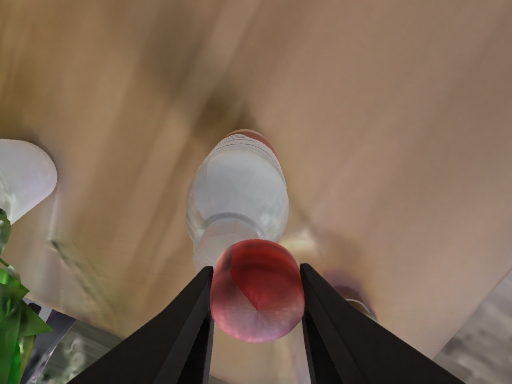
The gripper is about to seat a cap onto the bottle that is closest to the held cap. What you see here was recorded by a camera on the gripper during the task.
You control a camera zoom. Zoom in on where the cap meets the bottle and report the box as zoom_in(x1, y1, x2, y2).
zoom_in(150, 130, 350, 330)
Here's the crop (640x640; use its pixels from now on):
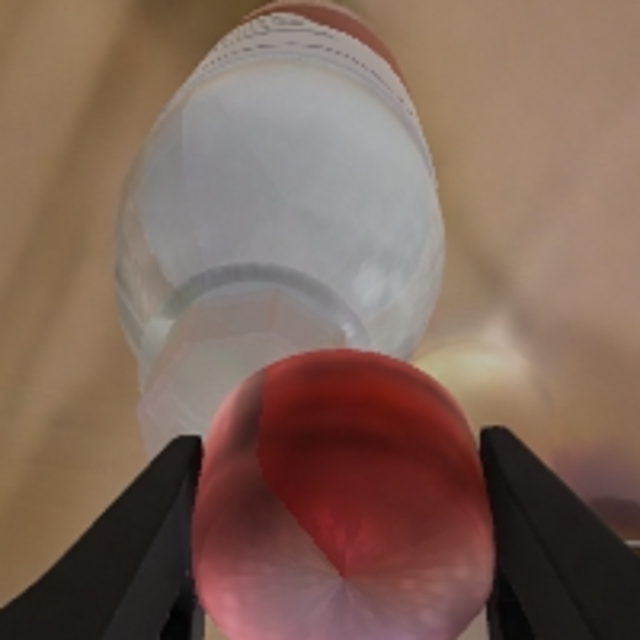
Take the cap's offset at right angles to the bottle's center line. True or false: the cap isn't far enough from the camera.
False
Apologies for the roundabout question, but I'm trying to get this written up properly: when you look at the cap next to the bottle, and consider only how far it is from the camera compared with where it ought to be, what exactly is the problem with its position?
It's too far from the camera
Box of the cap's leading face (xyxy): [203, 349, 478, 569]
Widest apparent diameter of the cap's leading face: 275 px
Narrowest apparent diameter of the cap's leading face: 220 px
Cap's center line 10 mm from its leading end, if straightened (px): (342, 517)
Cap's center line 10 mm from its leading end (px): (343, 527)
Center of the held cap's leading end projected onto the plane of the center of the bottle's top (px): (341, 446)
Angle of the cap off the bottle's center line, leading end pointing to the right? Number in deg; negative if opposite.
-2
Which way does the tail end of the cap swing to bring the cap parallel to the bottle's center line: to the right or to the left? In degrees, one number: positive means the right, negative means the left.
-2
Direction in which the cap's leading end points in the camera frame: [-0.02, -0.42, 0.91]
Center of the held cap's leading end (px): (341, 466)
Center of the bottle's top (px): (246, 432)
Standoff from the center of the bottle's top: 4.4 mm
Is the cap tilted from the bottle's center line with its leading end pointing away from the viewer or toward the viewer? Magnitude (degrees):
8 degrees toward
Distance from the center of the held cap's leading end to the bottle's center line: 11.6 mm
